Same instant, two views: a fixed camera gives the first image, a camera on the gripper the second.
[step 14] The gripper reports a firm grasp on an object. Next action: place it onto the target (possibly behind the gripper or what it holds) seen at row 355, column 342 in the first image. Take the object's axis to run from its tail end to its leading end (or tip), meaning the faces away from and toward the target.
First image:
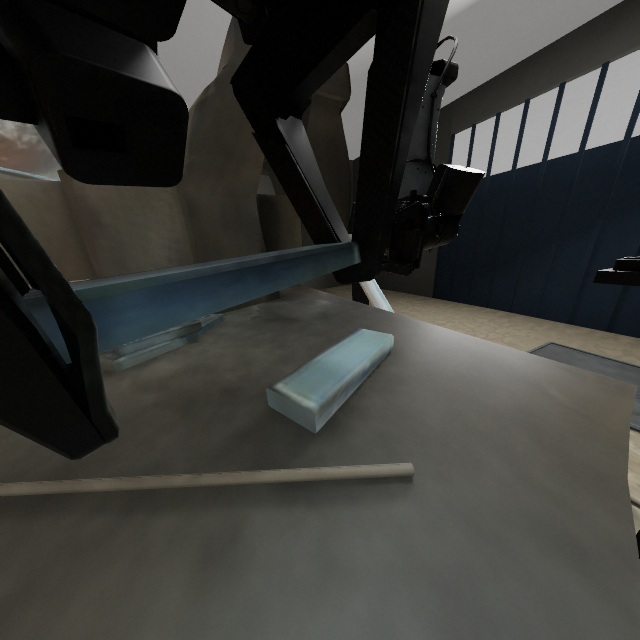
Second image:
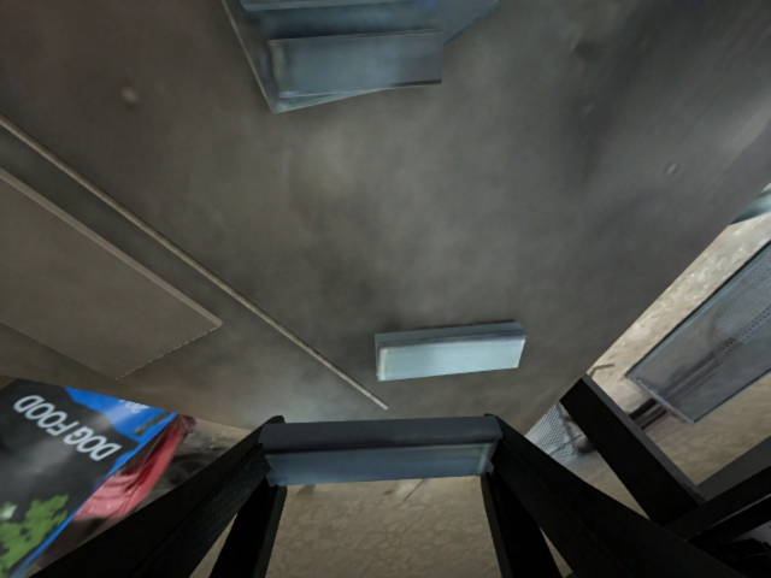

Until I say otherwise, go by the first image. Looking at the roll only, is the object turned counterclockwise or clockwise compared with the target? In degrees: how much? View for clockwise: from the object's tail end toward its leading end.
clockwise, 1°
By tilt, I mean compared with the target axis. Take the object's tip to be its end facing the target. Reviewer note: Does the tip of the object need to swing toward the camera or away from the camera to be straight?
The tip needs to swing 3° toward the camera.
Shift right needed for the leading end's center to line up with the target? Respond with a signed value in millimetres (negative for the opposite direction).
22
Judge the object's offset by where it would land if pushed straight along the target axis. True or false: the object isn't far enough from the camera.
True
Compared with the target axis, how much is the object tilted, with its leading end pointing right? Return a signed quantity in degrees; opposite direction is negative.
3
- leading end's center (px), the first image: (262, 285)
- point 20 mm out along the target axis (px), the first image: (341, 304)
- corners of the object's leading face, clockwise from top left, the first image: (55, 331), (315, 264), (362, 263), (62, 366)
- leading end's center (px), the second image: (381, 440)
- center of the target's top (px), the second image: (451, 358)
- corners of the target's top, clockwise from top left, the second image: (375, 345), (527, 331), (517, 369), (377, 384)
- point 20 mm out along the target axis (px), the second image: (470, 399)
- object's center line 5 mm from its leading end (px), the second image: (381, 457)
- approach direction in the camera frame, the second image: [-0.13, -0.49, 0.86]
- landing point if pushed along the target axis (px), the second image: (371, 362)
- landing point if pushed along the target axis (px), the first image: (278, 400)
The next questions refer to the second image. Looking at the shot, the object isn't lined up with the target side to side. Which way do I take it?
Right
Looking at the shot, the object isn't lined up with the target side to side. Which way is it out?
Left
